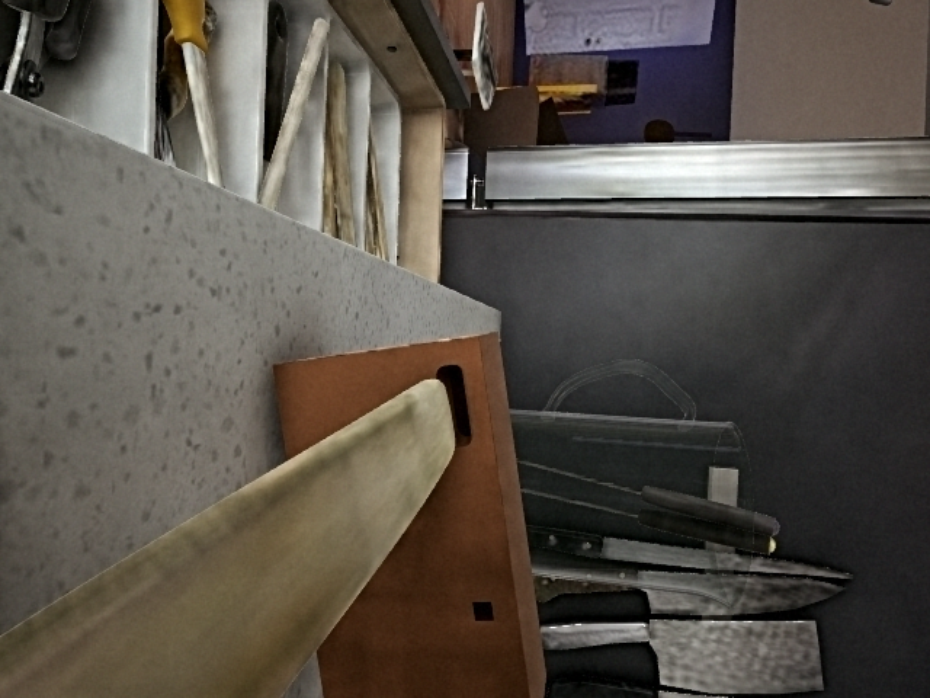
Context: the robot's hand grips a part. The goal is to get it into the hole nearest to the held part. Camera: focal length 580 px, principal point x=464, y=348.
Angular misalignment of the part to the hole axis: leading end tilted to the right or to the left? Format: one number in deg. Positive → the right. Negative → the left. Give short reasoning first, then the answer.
Leading end at x=443, y=413
50 mm back along its center line: x=384, y=470
If it were straight, that would be at x=381, y=457
The difference has a component of 3.2 px to the right
At about 4.89 px/mm, that's 3.2 / 4.89 = 0.7 mm
Its back end leans asin(0.7 / 50) = 1° that way, so its leading end points to the left
Answer: -1
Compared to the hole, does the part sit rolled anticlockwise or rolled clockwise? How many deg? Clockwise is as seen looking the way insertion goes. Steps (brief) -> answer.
Across its leading end, its midline runs from x=437, y=385 to x=448, y=440
Matched to the hole, that would run from x=438, y=385 to x=447, y=440
So it's rolled about 2° anticlockwise
Answer: Anticlockwise, 2°
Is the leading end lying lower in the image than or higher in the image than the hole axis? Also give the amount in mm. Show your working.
Leading end at x=443, y=413, hole at x=453, y=406
Gap along the axis ≈ 16.0 mm
Pushed straight in, it lands at x=455, y=404
Its miss has a component of 2.1 px toward the top of the picture
Scale that way ≈ 3.25 px/mm
Offset = 2.1 / 3.25 = 0.6 mm
Answer: Higher, 0.6 mm
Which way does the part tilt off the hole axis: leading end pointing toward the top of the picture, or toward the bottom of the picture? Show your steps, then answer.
Leading end at x=443, y=413
50 mm back along its center line: x=384, y=470
If it were straight, that would be at x=381, y=457
The difference has a component of 12.7 px toward the bottom of the picture
At about 5.07 px/mm, that's 12.7 / 5.07 = 2.5 mm
Its back end leans asin(2.5 / 50) = 3° that way, so its leading end points toward the top of the picture
Answer: Up
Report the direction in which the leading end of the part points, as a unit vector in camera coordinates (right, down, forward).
[0.19, -0.11, 0.98]
